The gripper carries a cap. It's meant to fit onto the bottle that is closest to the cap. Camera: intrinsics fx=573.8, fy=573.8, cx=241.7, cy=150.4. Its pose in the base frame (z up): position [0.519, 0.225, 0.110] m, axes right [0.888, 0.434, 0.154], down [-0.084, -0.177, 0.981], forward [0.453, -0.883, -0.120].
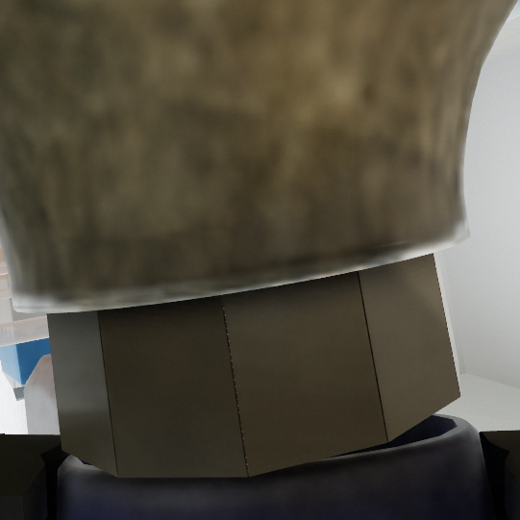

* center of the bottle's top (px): (263, 388)
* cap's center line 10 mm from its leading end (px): (274, 514)
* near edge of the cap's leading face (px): (276, 467)
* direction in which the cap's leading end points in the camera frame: [-0.08, -0.93, 0.35]
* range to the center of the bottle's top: 8.2 cm
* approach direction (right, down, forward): [-0.15, -0.98, 0.12]
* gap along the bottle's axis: 0.86 cm
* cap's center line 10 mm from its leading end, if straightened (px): (278, 507)
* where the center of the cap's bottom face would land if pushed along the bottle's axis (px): (257, 373)
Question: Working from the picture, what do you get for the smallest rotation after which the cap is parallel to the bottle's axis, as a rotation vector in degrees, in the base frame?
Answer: [10, 9, 0]
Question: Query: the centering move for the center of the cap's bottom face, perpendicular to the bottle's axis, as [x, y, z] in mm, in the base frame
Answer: [-3.0, 7.4, 0.0]
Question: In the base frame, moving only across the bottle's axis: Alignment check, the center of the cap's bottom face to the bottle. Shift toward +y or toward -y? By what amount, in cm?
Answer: +y, 0.74 cm
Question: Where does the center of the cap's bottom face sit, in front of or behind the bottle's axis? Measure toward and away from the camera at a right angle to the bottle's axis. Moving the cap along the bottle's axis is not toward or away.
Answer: behind
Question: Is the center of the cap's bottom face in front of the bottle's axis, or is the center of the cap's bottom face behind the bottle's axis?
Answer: behind
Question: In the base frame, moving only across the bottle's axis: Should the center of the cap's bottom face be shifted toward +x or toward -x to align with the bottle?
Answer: -x
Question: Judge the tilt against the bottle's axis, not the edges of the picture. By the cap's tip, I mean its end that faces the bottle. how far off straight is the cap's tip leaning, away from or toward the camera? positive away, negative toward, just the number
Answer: +13.5°
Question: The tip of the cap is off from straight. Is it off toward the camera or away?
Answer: away
